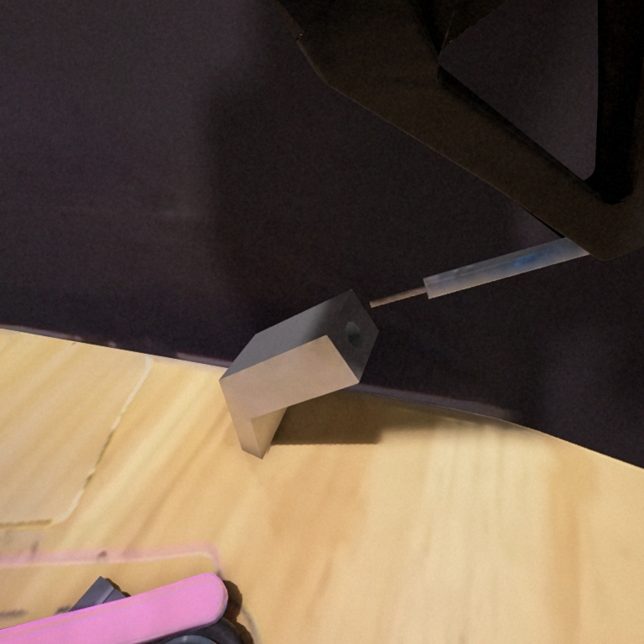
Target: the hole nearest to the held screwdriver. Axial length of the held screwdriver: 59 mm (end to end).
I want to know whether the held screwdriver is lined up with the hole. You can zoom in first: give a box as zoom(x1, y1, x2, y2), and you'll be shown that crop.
zoom(300, 220, 510, 430)
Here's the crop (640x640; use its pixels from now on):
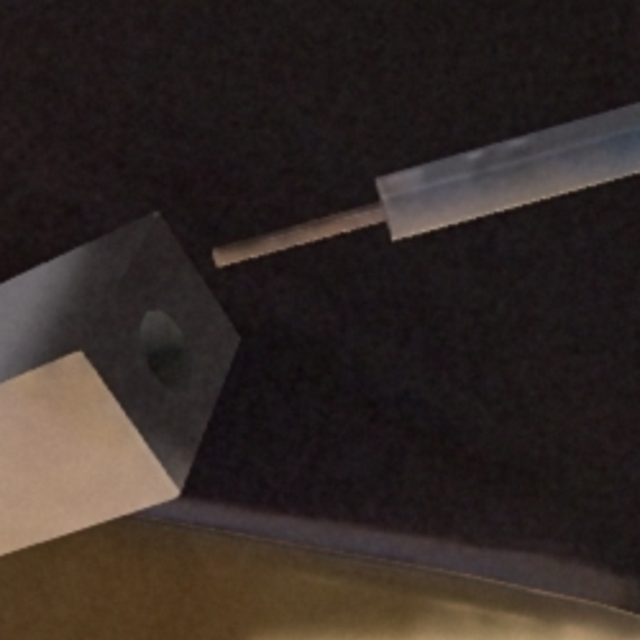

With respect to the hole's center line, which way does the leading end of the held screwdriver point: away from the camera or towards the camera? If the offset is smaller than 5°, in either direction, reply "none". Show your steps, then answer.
If it were straight, the held screwdriver would be seen about 65° from end-on
It's seen about 85° from end-on
Its back end leans 85 - 65 = 20° away from the camera, so its leading end points towards the camera
=> Towards

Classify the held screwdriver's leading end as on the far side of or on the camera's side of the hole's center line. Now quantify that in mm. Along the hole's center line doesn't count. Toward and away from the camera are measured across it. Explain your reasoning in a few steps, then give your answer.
Leading end at [214, 257], hole at [167, 351]
Gap along the axis ≈ 9.7 mm
Pushed straight in, it lands at [122, 297]
Its miss has a component of 20.2 px towards the camera
Scale that way ≈ 5.38 px/mm
Offset = 20.2 / 5.38 = 3.8 mm
=> 3.8 mm to the camera's side

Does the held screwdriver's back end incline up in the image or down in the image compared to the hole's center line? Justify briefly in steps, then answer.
Leading end at [214, 257]
30 mm back along its center line: [578, 155]
If it were straight, that would be at [560, 107]
The difference has a component of 50.1 px down in the image
At about 13.09 px/mm, that's 50.1 / 13.09 = 3.8 mm
Its back end leans asin(3.8 / 30) = 7° that way, so its leading end points up in the image
=> Down
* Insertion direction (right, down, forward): [-0.78, 0.35, 0.52]
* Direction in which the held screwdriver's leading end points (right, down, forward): [-0.94, 0.26, 0.20]
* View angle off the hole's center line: 62°
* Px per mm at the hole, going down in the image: 11.1
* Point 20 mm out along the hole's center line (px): [365, 271]
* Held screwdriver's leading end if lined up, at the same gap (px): [258, 314]
